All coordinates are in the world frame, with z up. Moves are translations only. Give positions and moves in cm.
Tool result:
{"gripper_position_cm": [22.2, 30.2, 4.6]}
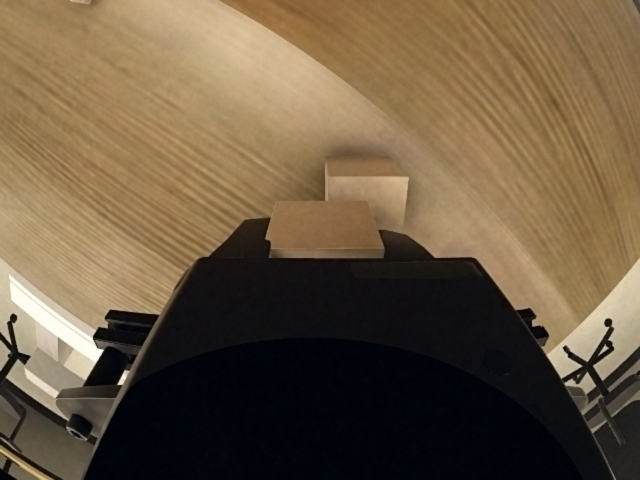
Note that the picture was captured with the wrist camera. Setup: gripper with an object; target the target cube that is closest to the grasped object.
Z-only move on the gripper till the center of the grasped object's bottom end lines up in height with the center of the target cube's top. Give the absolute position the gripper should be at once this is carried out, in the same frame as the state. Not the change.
[22.2, 30.2, 3.4]
